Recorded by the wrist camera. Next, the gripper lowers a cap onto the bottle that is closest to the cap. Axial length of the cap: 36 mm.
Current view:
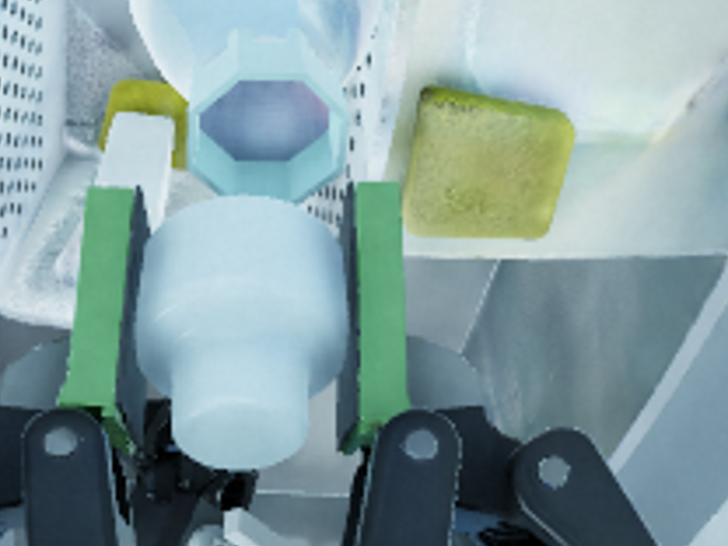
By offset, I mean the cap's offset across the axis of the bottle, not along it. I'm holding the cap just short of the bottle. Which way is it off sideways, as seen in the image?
Left.
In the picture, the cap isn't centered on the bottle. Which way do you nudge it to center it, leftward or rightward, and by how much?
Rightward, 4.9 mm
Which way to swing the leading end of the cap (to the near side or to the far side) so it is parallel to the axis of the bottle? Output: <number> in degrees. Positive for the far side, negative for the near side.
3
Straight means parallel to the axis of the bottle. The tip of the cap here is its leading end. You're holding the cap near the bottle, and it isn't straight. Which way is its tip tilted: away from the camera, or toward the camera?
toward
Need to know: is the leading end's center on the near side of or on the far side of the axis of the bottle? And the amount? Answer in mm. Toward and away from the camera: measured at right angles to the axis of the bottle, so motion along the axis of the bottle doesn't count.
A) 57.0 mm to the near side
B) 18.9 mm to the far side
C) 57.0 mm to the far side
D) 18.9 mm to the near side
B
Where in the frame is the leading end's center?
[242, 267]
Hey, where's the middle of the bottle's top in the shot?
[267, 144]
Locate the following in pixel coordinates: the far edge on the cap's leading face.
[244, 333]
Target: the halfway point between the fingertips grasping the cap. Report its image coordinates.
[242, 221]
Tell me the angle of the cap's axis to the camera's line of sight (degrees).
44
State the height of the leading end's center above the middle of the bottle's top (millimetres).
10.1
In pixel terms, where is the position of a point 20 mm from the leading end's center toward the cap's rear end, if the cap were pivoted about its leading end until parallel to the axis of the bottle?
[242, 351]
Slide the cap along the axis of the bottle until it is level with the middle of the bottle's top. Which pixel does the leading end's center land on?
[242, 232]
